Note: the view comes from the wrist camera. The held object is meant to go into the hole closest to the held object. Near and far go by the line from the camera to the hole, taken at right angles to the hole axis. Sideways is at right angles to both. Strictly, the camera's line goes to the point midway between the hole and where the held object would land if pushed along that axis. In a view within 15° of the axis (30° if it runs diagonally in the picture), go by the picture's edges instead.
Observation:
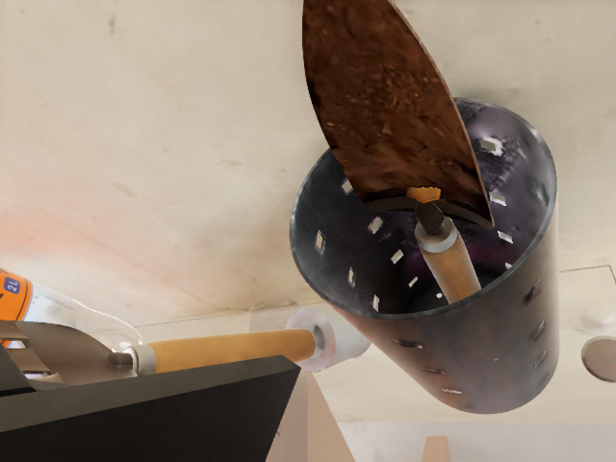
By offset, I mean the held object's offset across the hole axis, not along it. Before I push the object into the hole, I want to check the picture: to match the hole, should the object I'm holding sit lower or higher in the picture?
higher
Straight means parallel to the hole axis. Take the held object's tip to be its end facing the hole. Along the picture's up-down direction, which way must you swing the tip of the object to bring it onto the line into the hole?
Upward
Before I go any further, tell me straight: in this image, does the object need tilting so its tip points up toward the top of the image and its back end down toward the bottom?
Yes
